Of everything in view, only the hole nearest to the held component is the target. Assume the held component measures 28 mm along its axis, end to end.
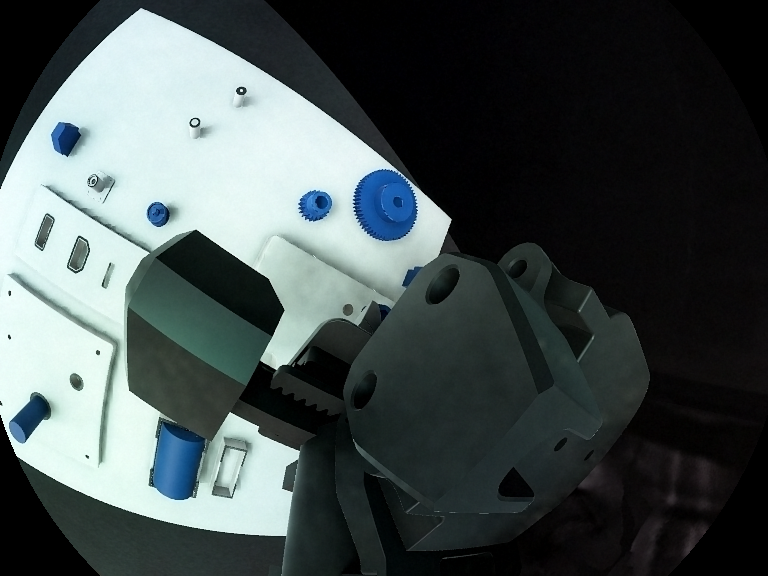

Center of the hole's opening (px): (348, 309)
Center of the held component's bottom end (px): (366, 311)
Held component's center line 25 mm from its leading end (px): (380, 315)
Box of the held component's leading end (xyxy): [361, 305, 372, 317]
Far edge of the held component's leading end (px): (372, 313)
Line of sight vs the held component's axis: 20 deg
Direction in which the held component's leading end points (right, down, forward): [-0.39, 0.00, 0.92]
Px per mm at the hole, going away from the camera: 1.2
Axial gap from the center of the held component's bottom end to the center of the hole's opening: 25 mm
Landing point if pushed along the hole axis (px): (349, 306)
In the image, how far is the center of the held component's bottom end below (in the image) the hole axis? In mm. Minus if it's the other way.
-2
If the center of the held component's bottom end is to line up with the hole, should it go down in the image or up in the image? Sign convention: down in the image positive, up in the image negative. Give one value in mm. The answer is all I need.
2
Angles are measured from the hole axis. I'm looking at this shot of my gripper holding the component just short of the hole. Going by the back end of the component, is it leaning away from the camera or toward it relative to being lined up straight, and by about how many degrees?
Toward the camera, 13°
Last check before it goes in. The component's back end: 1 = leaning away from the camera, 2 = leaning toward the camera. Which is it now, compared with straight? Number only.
2
